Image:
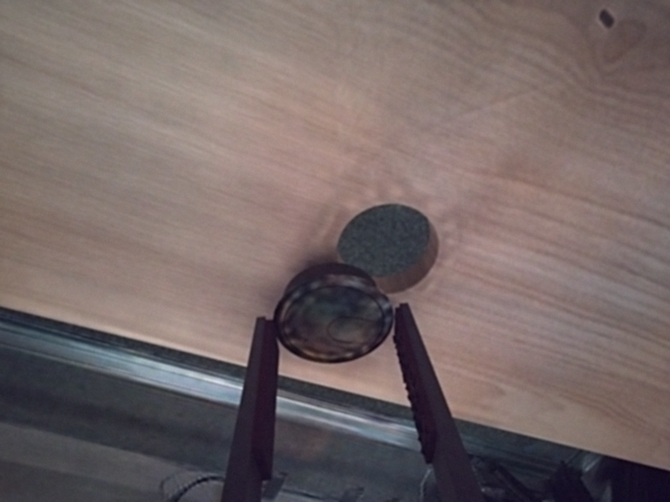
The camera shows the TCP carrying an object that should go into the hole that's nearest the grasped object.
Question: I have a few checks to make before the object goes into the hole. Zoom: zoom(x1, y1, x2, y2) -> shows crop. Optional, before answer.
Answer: zoom(170, 50, 540, 420)
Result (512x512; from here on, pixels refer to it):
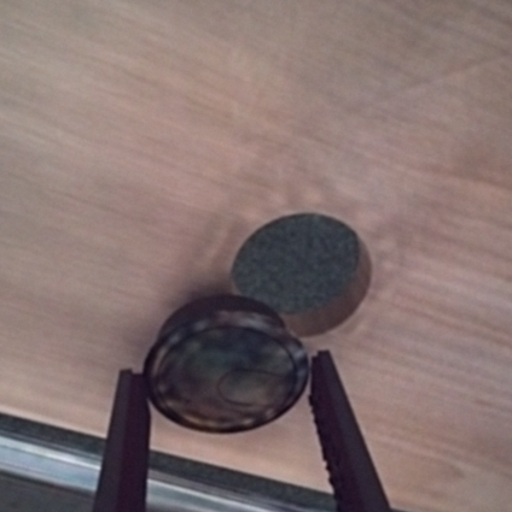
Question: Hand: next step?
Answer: Swing the object's tail end 6.5° to the near side, pivoting on its leading end. Shift the object 28.0 mm right and 13.6 mm to the near side. Then guide it straight in.
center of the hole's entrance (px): (301, 279)
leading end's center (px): (223, 348)
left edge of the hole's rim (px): (231, 292)
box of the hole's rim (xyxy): [231, 214, 371, 338]
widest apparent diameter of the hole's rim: 142 px
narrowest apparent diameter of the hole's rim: 121 px
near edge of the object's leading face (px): (210, 294)
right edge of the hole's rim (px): (372, 267)
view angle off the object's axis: 41.5°
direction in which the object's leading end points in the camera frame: [-0.06, -0.56, 0.82]
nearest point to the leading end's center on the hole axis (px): (306, 295)
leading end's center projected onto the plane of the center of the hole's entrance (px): (222, 330)
